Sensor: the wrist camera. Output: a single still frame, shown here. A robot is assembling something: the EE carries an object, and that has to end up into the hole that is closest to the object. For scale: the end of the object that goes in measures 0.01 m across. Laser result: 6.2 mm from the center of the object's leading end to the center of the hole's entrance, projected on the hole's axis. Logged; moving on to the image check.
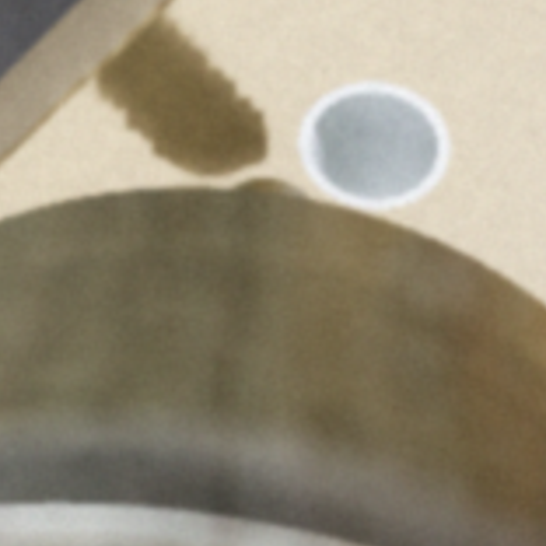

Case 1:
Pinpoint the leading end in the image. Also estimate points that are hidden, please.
[265, 230]
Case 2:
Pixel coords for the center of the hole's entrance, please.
[373, 146]
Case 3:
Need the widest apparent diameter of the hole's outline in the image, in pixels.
129
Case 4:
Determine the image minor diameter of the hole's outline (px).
107
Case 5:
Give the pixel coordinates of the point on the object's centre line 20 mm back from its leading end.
[250, 342]
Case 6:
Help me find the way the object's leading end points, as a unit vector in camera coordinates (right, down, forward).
[0.14, -0.38, 0.91]
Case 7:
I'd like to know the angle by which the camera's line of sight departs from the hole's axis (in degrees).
32.4
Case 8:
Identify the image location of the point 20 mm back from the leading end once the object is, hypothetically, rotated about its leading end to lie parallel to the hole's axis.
[237, 376]
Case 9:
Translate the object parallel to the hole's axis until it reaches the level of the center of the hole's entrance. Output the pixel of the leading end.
[273, 191]
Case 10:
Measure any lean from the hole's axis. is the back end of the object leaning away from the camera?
no
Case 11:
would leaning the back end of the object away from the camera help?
yes
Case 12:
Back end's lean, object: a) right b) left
a
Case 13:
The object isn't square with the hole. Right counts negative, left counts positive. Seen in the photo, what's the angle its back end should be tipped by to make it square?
1.8°
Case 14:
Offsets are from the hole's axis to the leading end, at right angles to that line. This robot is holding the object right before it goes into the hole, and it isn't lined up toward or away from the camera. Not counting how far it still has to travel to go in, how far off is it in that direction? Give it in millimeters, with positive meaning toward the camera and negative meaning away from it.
-6.3 mm
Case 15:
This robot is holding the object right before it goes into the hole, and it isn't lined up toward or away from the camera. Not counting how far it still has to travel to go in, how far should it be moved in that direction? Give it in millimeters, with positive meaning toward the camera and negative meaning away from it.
+6.3 mm
